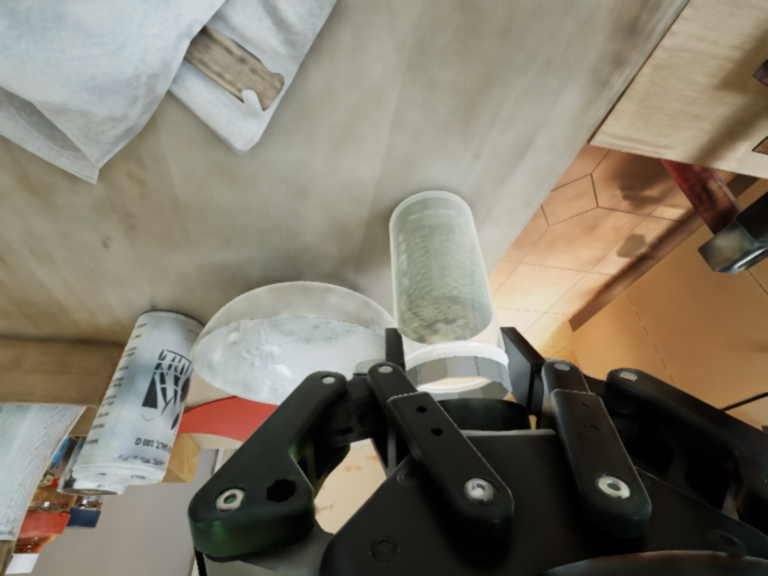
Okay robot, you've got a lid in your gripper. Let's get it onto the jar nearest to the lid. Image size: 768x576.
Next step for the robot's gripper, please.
Swing the lid's tail end 3° closer to the camera, pivoting on its leading end. Then guide it straight on.
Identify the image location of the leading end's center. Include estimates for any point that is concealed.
(460, 416)
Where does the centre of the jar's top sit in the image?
(455, 397)
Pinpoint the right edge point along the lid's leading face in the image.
(527, 412)
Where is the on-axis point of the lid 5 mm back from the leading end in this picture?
(461, 429)
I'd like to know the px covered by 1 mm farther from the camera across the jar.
0.8
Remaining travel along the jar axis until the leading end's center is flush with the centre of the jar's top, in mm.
7.8 mm
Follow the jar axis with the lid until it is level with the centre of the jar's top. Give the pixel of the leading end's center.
(457, 397)
